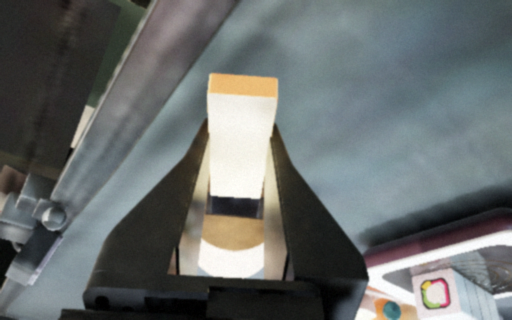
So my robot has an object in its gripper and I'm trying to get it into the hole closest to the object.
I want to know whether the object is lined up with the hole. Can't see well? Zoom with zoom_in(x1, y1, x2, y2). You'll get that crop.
zoom_in(90, 60, 330, 300)
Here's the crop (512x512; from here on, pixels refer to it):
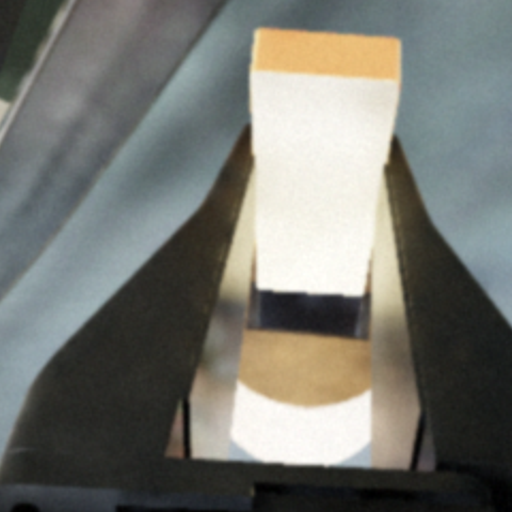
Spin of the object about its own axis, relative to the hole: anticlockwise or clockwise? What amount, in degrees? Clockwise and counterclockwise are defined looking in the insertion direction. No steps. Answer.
anticlockwise, 2 degrees
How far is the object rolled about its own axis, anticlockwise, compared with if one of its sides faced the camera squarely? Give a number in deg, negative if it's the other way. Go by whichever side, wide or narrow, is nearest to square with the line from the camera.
1
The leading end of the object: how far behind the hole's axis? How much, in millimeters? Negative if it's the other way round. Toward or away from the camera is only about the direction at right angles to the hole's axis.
-4.3
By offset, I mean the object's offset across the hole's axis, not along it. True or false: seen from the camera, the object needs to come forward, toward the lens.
False
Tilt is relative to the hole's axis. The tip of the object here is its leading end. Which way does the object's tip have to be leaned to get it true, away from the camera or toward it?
Toward
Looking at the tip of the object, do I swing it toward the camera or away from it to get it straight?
Toward
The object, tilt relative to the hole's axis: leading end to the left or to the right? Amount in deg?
right, 1 degree
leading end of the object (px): (311, 274)
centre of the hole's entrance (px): (309, 310)
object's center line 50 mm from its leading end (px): (320, 146)
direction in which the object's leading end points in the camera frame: [-0.07, 0.54, 0.84]
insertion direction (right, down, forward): [-0.09, 0.57, 0.82]
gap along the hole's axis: 25.4 mm
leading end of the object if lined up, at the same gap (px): (314, 259)
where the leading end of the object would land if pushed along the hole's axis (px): (306, 325)
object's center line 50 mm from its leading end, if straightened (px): (324, 139)
